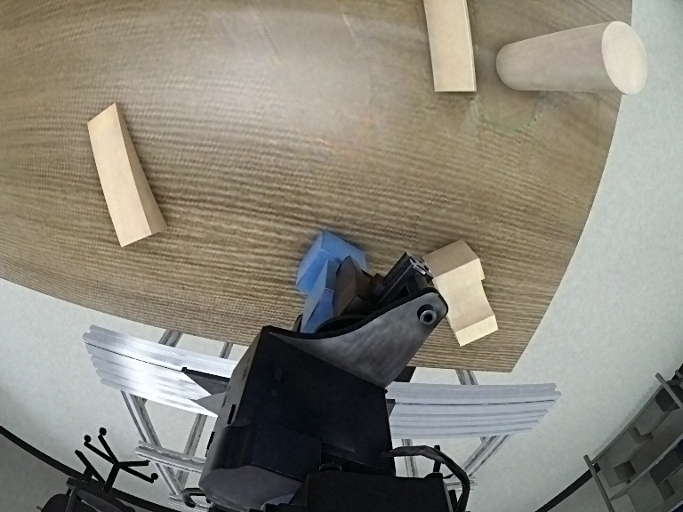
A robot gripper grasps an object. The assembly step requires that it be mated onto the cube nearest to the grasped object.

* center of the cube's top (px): (330,281)
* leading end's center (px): (340,292)
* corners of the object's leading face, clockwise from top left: (327,258), (378,281), (351,323), (303,303)
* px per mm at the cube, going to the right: 1.8
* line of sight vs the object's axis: 31°
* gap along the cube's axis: 10.7 mm
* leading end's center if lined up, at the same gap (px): (330,292)
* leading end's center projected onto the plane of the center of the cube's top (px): (340,282)
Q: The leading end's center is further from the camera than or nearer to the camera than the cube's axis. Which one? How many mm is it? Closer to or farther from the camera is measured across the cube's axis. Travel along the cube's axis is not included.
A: further, 0.2 mm
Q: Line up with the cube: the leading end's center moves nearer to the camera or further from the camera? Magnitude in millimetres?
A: nearer, 0.2 mm
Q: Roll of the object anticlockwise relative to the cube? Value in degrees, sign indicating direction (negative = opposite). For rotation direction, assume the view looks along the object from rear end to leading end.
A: 6
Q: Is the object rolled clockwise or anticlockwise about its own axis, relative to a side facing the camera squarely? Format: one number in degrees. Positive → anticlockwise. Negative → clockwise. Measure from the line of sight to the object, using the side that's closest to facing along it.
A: -27
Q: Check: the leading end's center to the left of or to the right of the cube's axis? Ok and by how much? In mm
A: right, 5.3 mm
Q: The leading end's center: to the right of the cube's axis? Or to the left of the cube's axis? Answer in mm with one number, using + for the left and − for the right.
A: -5.3
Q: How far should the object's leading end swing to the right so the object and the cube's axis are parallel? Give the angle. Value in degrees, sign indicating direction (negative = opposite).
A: 0
